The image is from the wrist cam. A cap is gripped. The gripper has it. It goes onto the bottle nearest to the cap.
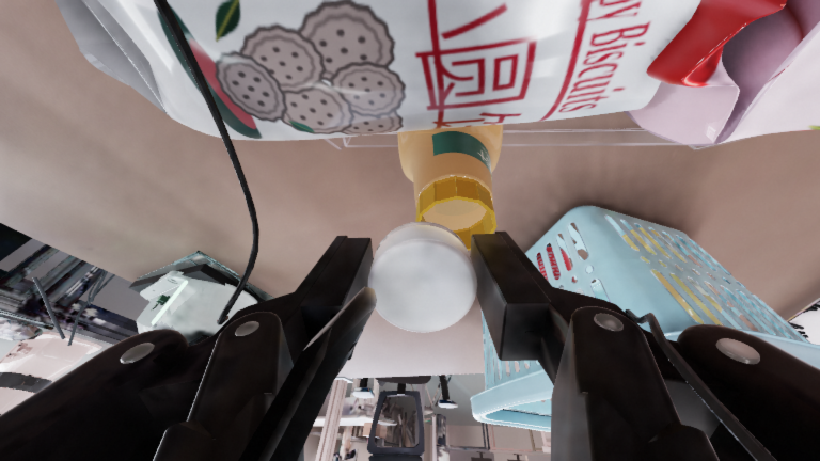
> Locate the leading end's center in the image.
x=421, y=266
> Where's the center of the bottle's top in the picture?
x=455, y=227
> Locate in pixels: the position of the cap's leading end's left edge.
x=374, y=268
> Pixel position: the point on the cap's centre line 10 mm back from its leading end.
x=421, y=279
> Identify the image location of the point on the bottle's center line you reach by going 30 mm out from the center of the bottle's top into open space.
x=460, y=292
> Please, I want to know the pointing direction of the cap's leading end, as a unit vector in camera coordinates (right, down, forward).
[0.03, -0.35, 0.94]
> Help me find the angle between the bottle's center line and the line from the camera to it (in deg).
46
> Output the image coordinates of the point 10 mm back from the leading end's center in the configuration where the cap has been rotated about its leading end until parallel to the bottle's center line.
x=420, y=288
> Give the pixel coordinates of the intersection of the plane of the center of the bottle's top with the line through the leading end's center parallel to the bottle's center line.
x=422, y=241
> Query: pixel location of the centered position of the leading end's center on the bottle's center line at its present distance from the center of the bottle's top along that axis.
x=457, y=253
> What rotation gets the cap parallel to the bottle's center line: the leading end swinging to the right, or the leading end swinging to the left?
right
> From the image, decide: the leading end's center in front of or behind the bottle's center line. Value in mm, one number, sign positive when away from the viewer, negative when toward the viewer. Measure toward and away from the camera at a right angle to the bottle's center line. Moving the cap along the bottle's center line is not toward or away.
8.5
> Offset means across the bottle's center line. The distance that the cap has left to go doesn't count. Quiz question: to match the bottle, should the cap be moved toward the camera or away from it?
Toward it
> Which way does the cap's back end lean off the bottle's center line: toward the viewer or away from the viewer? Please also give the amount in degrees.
26° toward
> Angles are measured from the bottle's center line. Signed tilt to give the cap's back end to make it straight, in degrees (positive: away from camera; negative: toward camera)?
+26°
